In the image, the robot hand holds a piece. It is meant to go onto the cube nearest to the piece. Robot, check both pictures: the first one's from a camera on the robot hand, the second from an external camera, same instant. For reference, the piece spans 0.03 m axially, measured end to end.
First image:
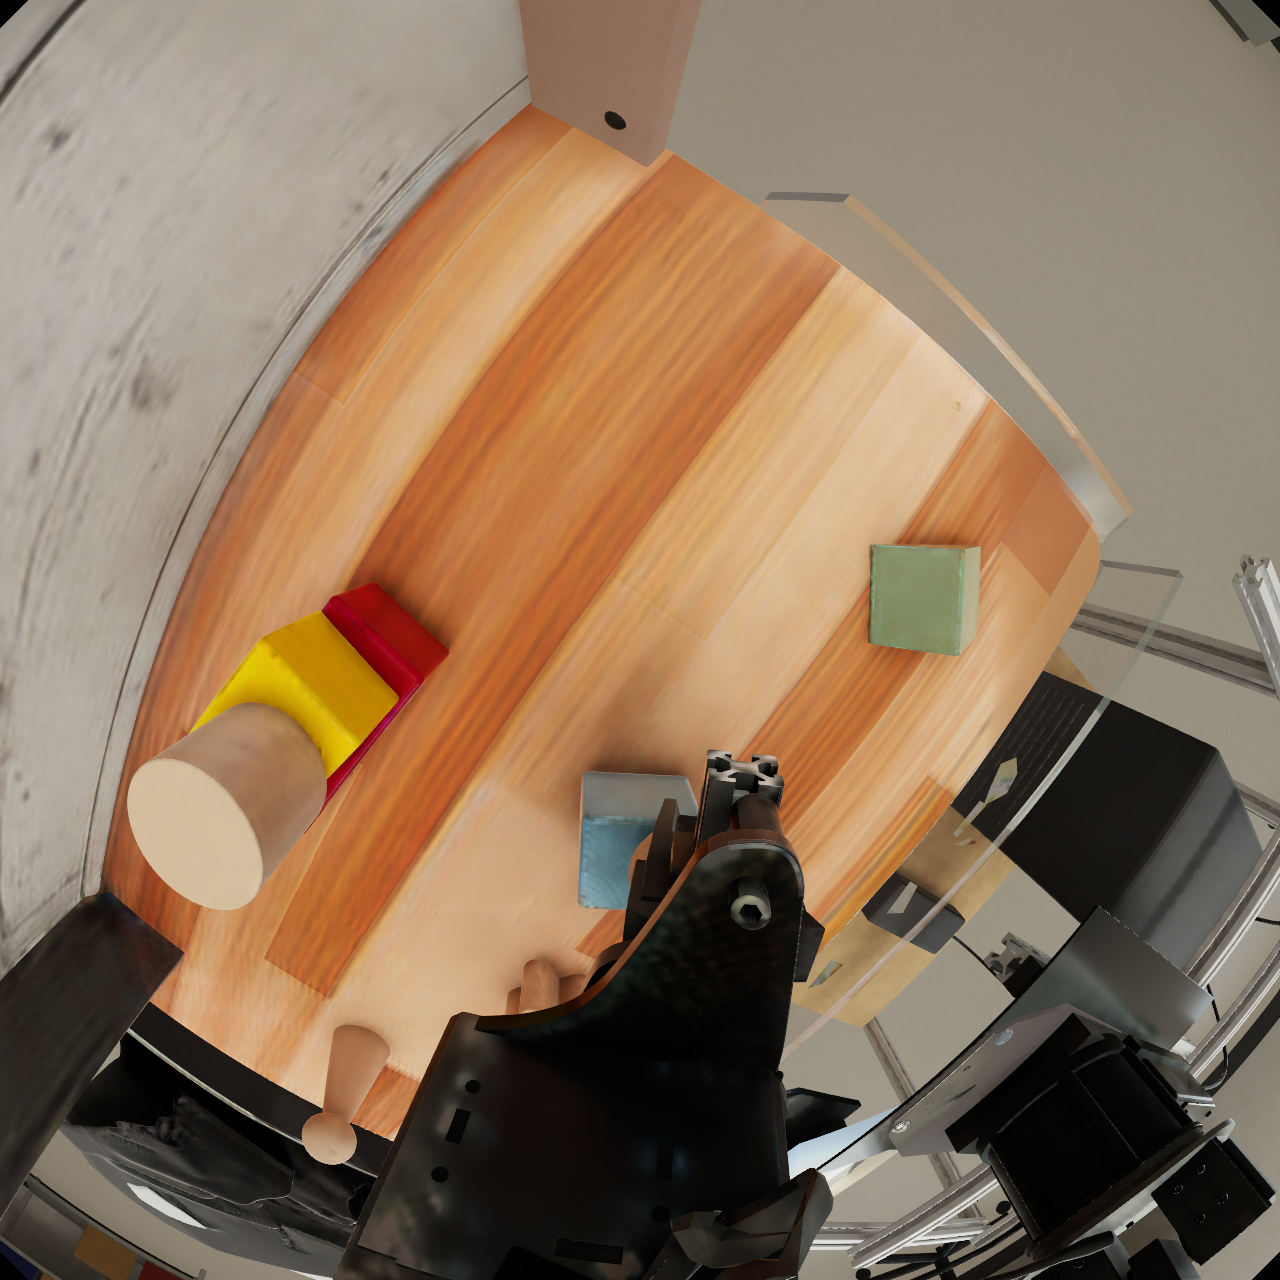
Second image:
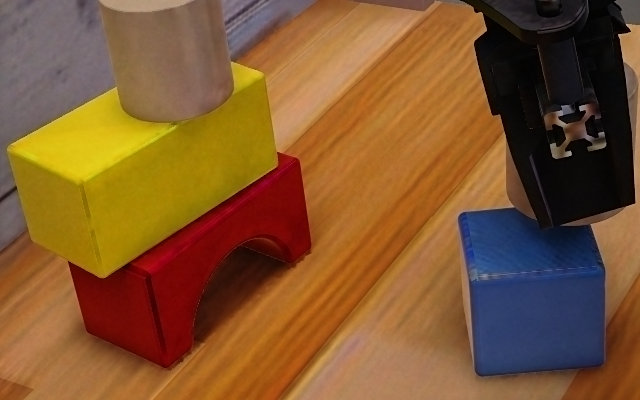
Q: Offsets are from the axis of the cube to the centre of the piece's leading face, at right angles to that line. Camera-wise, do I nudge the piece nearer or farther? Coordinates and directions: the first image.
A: farther
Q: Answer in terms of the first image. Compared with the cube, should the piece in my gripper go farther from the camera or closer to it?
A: It should go farther from the camera.
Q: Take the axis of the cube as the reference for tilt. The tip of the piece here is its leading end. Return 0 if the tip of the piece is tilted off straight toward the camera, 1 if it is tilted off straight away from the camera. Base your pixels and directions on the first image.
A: 0
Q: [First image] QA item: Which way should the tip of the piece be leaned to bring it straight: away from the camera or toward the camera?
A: The tip should be leaned 2° away from the camera.
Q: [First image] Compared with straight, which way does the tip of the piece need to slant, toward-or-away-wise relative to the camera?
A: Away from the camera
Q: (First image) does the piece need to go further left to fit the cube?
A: yes
